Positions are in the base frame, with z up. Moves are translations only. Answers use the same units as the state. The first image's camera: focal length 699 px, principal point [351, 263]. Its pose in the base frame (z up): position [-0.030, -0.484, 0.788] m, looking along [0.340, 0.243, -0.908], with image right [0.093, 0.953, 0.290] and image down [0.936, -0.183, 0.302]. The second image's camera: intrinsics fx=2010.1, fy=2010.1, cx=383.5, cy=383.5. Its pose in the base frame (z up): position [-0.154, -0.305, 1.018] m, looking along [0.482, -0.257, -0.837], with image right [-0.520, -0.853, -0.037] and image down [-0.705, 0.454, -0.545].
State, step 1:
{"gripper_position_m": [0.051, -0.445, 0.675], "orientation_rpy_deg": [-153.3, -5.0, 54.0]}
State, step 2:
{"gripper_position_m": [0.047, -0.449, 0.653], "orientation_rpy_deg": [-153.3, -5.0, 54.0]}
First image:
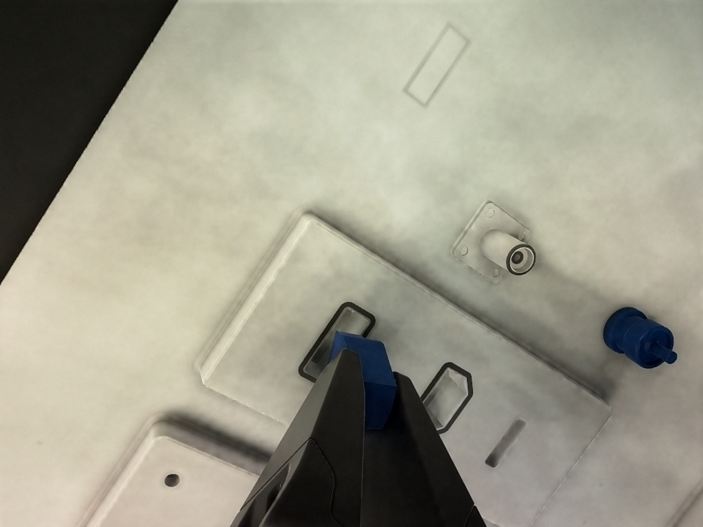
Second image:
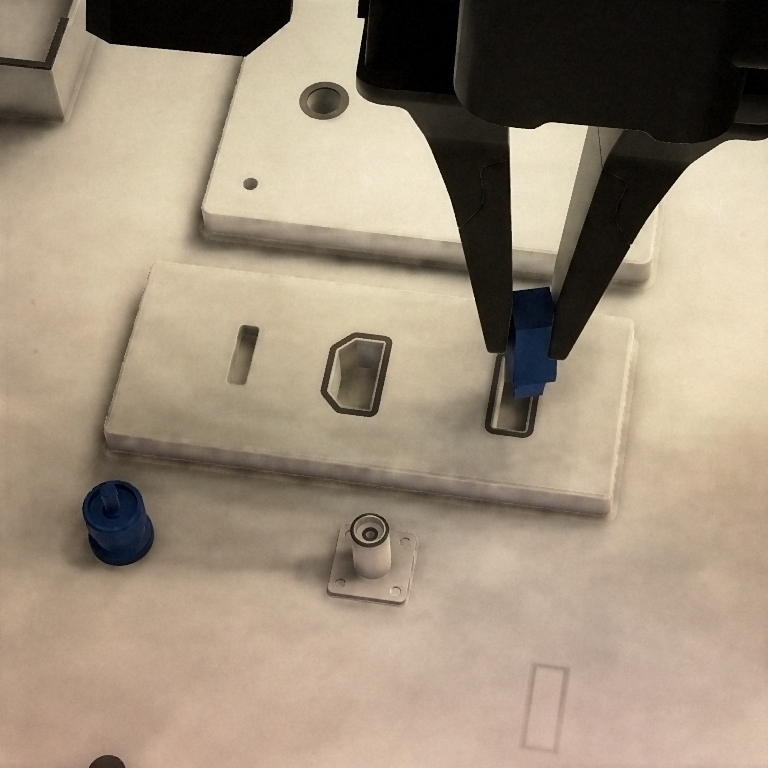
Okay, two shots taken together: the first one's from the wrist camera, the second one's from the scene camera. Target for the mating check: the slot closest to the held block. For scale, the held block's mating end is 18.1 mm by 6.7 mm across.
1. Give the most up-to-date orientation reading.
[-153.3, -5.0, 54.0]

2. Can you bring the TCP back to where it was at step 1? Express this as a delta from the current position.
[0.004, 0.004, 0.022]
